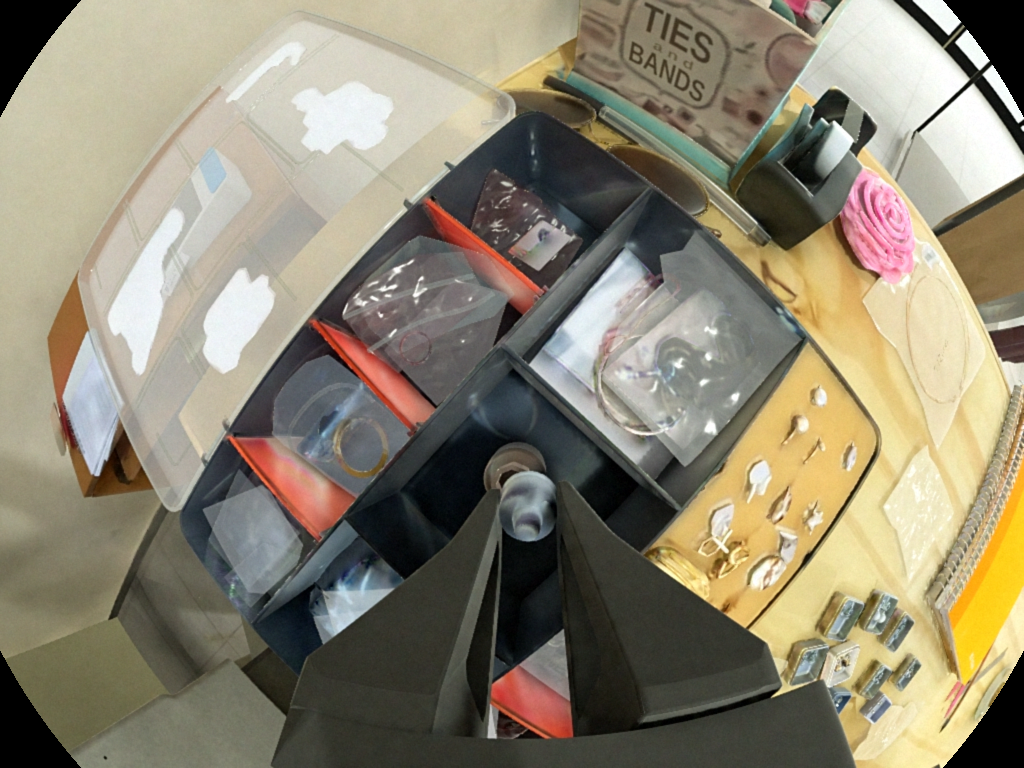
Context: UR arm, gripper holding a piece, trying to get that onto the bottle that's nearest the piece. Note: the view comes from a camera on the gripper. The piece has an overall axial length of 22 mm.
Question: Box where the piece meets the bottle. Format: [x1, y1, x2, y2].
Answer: [470, 430, 600, 560]
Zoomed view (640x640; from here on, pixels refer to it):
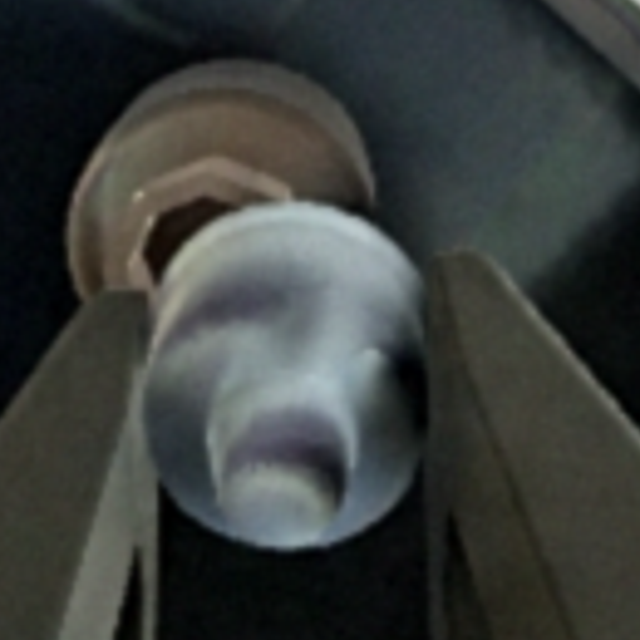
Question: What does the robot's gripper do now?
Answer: Swing the piece's back end 10 deg up in the image, pivoting on its leading end. Move the piece 6 mm left and 3 mm up in the image. Then slide it straight on.
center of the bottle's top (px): x=206, y=273
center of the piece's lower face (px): x=293, y=335
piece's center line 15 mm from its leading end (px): x=287, y=441
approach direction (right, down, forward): [0.07, 0.08, 0.99]
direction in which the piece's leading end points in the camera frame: [0.06, -0.09, 0.99]
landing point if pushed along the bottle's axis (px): x=296, y=316
